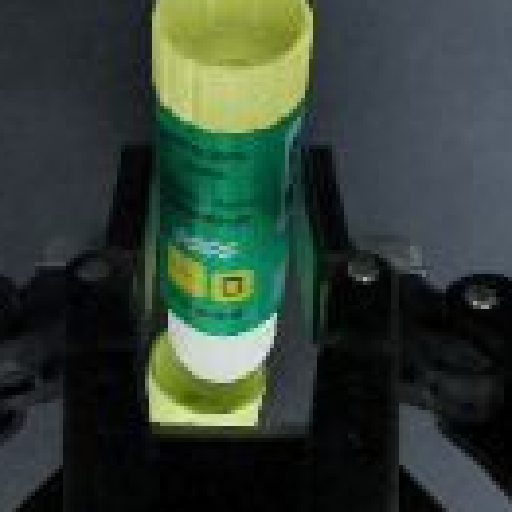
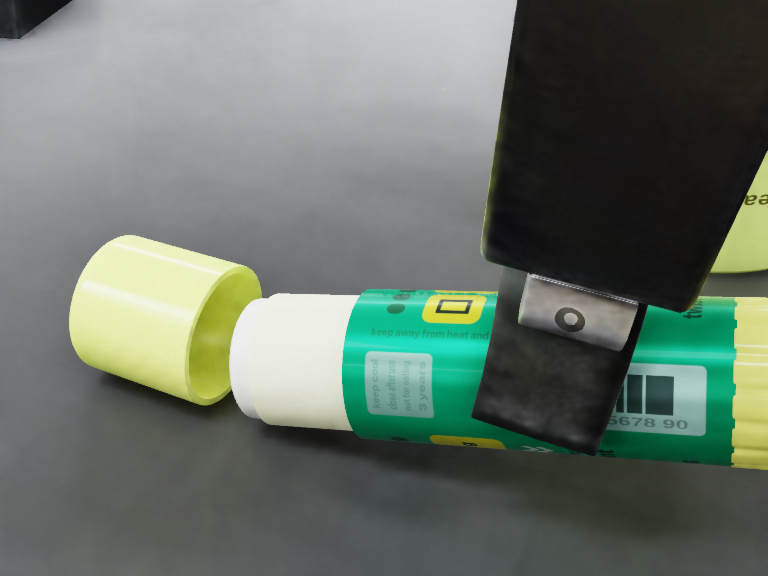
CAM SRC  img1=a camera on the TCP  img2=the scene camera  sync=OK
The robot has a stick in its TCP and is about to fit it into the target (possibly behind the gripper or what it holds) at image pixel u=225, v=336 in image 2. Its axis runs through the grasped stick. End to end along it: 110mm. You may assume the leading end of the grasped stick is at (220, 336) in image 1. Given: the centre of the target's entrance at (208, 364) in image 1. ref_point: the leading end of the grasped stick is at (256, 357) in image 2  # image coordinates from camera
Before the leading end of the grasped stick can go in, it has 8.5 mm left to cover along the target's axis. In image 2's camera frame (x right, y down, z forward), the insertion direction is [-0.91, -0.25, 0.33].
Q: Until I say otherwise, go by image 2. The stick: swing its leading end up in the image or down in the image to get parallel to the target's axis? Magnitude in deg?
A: 13.4° up

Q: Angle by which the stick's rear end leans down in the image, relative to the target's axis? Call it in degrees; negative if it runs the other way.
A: -13.4

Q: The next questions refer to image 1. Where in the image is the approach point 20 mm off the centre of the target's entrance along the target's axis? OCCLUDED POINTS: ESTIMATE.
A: (219, 308)

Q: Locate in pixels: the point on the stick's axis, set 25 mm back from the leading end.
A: (223, 280)

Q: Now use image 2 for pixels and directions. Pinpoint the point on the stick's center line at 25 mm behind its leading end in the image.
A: (369, 363)

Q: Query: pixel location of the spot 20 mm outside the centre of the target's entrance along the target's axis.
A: (309, 362)

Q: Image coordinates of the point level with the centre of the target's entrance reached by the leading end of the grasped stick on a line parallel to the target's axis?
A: (220, 346)

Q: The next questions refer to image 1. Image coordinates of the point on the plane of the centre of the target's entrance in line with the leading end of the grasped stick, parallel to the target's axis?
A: (216, 360)

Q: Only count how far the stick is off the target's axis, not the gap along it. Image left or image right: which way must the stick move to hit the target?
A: Image left

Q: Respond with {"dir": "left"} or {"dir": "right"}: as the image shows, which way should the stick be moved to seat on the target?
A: {"dir": "left"}
